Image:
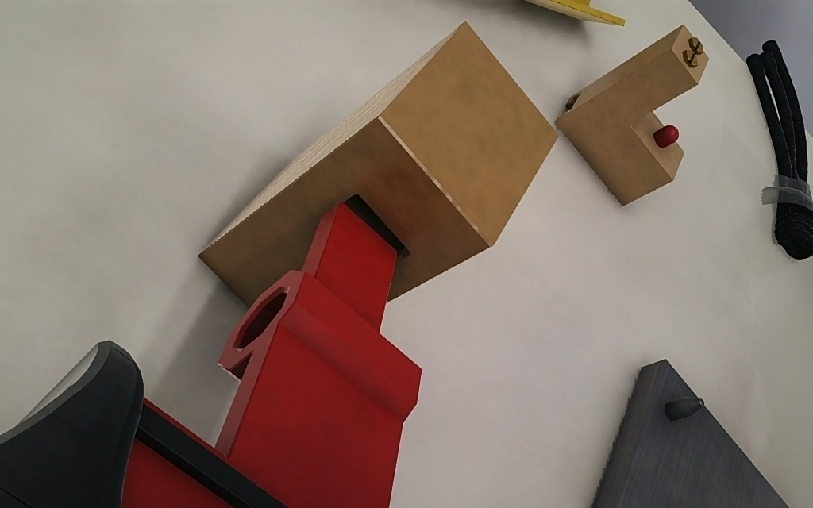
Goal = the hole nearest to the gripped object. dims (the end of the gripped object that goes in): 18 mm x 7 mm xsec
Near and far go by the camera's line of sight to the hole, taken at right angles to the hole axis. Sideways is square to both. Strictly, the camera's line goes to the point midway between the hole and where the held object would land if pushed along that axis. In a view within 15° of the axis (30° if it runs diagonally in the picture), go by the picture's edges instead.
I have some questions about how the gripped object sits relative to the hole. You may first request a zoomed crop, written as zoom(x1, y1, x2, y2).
zoom(100, 130, 430, 460)
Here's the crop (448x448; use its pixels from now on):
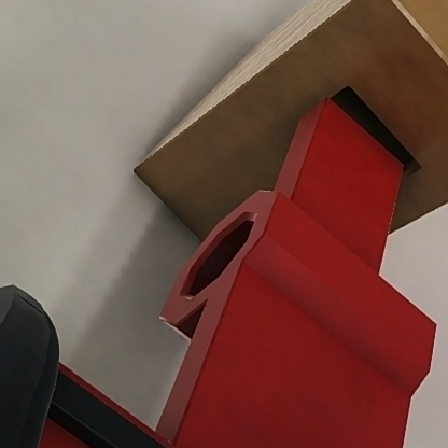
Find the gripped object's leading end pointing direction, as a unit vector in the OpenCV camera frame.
[0.12, -0.56, 0.82]
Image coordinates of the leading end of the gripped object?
[352, 142]
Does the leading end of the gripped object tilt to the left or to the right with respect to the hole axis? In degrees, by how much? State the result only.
12 deg left
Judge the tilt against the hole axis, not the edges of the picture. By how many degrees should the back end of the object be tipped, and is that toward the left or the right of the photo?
12°, toward the left.
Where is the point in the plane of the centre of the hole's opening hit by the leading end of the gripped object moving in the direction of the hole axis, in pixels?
[361, 130]
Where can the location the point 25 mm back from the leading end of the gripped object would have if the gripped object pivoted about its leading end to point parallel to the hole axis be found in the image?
[279, 233]
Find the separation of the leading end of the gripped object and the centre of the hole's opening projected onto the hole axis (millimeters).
3.5
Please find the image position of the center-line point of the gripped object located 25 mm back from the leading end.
[326, 231]
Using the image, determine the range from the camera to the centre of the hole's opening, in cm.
20.7 cm
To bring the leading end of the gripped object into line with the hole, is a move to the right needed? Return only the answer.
Yes
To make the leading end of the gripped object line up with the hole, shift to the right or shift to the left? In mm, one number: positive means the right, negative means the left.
+1.9
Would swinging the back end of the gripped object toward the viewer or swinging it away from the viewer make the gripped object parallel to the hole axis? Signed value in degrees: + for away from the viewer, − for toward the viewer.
+14
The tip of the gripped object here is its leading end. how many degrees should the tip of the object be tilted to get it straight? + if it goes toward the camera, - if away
+14°
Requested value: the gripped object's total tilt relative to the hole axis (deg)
18
